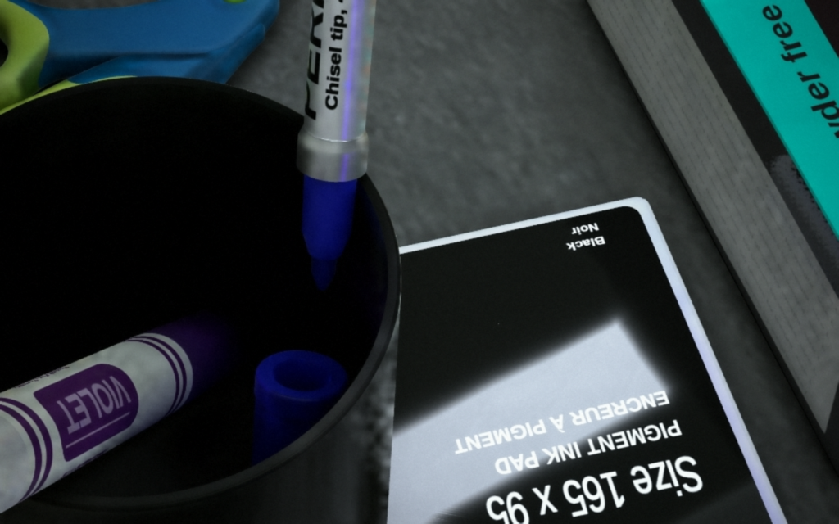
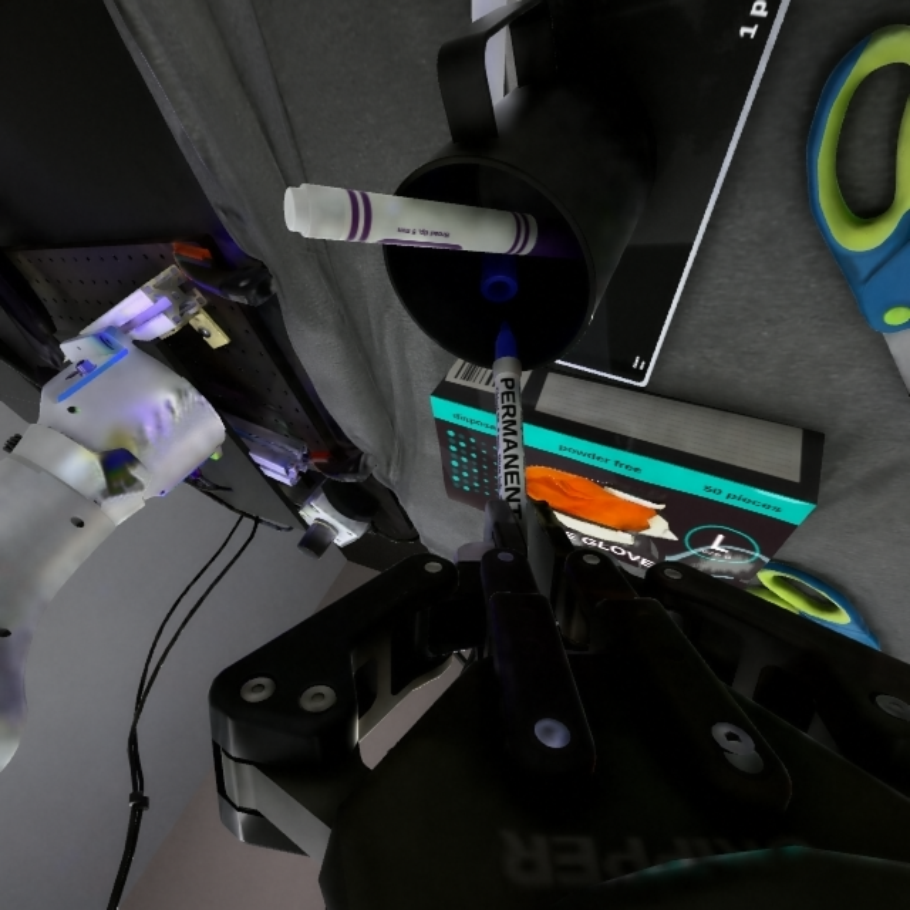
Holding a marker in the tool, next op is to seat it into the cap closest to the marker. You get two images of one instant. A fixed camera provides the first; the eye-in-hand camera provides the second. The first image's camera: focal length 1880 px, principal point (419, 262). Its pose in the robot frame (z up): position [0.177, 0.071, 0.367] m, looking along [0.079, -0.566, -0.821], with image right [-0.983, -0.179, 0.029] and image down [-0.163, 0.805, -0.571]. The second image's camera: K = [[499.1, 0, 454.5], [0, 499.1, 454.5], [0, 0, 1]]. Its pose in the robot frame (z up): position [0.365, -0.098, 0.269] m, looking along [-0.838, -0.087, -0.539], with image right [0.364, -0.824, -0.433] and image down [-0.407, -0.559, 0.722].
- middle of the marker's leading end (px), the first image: (321, 288)
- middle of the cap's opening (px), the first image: (302, 374)
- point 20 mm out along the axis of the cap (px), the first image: (311, 273)
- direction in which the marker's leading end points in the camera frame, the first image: [-0.09, 0.87, 0.48]
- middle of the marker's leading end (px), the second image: (504, 321)
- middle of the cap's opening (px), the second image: (499, 289)
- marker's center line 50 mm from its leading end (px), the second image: (509, 422)
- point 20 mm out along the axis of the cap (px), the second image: (499, 325)
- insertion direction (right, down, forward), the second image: [0.03, -0.89, 0.45]
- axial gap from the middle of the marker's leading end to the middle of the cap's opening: 15.7 mm
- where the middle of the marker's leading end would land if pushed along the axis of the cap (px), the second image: (504, 294)
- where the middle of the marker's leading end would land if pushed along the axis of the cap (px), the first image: (314, 366)
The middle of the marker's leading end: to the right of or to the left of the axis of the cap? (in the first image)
right
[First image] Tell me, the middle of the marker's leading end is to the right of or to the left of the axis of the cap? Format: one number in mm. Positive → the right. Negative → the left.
2.0
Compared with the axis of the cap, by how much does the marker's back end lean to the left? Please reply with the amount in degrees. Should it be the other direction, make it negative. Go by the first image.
1
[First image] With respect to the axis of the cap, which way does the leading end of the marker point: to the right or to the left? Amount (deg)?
right, 1°
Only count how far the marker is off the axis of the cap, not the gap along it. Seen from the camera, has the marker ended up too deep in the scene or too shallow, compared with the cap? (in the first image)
Too deep
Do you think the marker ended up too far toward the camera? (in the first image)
No
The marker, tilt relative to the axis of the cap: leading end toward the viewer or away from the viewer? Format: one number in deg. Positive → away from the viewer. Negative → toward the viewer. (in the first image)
-1
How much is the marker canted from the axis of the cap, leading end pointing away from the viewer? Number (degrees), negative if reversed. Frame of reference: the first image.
-1
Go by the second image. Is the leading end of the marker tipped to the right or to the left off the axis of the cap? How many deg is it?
left, 1°
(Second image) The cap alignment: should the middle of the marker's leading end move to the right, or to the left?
left
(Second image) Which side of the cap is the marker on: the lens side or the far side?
the far side
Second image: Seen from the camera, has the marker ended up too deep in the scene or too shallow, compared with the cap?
Too deep
